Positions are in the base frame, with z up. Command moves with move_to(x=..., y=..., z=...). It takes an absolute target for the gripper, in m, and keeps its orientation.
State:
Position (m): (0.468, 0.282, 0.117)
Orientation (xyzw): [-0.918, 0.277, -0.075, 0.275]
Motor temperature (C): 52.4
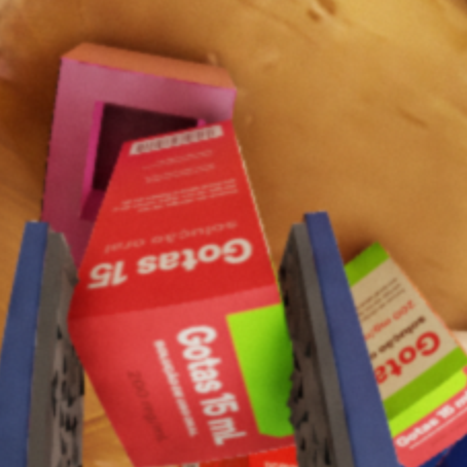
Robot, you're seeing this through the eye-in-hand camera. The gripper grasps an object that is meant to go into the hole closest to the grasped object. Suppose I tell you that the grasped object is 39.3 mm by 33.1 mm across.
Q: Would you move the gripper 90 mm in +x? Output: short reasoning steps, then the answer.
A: Now at (0.468, 0.282, 0.117)
Move by (0.090, 0.000, 0.000)
x: 0.468 + 0.090 = 0.558
y: 0.282 + 0.000 = 0.282
z: 0.117 + 0.000 = 0.117
Final answer: move_to(x=0.558, y=0.282, z=0.117)
